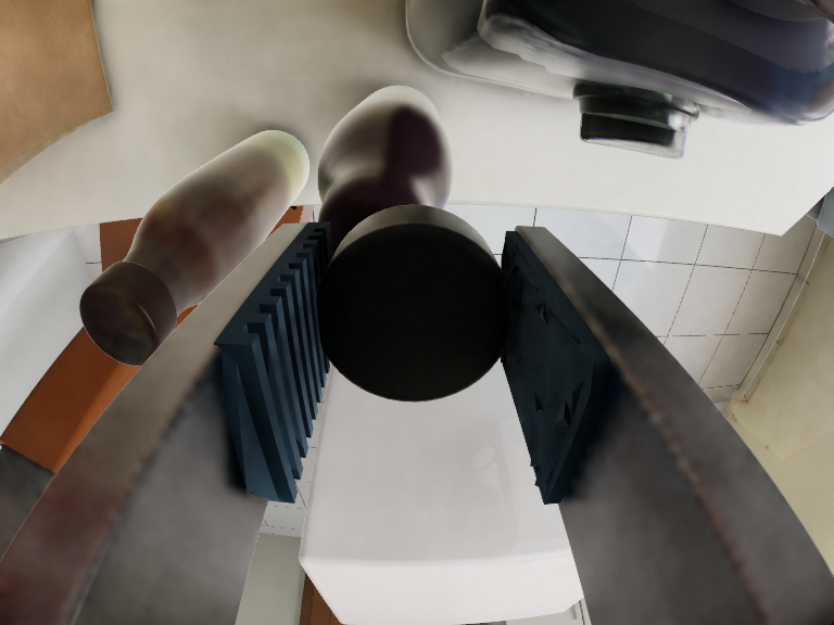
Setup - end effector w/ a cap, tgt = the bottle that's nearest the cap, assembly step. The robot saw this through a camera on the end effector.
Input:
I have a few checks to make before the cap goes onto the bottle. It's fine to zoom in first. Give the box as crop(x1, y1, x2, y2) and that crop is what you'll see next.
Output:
crop(230, 160, 550, 480)
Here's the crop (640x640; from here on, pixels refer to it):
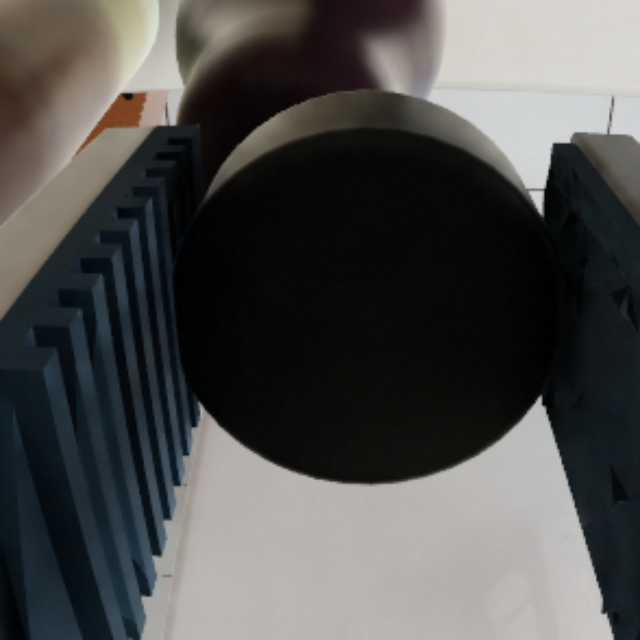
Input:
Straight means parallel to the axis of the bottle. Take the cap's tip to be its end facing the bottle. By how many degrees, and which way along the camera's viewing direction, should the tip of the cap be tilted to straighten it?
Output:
8.1° toward the camera
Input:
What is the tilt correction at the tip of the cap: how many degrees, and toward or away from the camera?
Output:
8.1° toward the camera
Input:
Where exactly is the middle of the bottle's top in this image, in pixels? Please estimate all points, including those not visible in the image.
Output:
(279,168)
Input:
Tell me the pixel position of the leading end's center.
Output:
(367,254)
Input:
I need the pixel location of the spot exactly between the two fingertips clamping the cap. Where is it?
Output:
(367,249)
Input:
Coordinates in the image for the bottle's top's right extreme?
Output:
(374,178)
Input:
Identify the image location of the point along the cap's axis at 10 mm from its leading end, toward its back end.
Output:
(367,302)
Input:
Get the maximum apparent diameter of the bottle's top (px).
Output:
189
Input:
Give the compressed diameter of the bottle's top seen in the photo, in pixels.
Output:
167
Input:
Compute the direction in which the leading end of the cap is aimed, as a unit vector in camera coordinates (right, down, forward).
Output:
[-0.01, -0.45, 0.89]
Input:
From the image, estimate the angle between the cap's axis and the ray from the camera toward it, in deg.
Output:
23.4
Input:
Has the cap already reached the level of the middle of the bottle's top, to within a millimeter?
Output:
no
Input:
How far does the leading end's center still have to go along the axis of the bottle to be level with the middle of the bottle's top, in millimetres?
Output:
17.9 mm
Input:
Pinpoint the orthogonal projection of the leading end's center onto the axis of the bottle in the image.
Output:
(261,251)
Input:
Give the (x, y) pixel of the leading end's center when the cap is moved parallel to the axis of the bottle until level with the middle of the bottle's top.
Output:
(367,171)
